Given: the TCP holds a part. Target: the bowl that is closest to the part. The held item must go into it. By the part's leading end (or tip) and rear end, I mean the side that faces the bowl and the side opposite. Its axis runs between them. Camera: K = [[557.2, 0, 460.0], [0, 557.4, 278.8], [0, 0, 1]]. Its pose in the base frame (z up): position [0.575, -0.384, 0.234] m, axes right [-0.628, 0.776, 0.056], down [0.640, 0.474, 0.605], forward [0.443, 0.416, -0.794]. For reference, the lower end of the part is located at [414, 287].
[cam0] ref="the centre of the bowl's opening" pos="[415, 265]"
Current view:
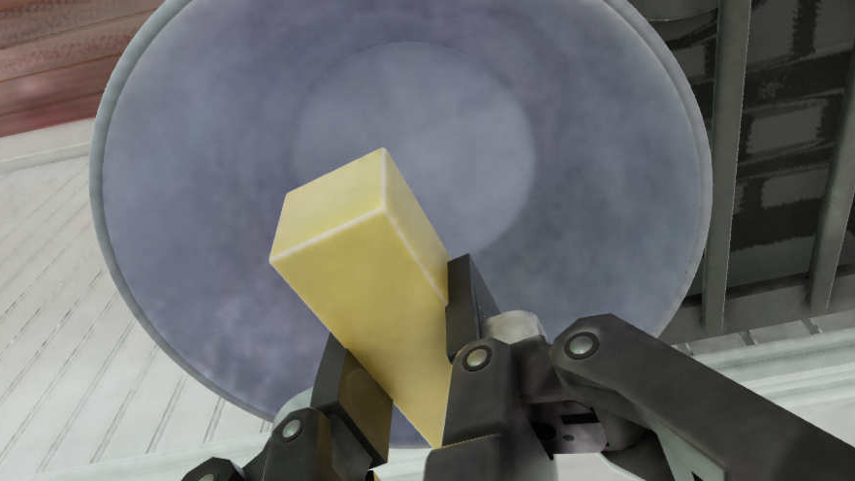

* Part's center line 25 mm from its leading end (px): [419, 354]
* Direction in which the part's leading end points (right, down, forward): [-0.11, -0.63, 0.77]
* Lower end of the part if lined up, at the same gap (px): [414, 286]
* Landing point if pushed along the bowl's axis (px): [414, 266]

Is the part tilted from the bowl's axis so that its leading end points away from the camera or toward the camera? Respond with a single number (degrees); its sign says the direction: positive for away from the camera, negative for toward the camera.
-1

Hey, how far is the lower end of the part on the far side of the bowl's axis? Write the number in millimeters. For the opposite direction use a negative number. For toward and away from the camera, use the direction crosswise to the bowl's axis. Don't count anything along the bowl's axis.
0.4

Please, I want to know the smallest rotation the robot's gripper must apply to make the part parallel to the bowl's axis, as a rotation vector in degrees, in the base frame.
[4, 1, 0]

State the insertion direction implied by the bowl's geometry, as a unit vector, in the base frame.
[0.00, 0.00, -1.00]
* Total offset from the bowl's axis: 0.4 mm
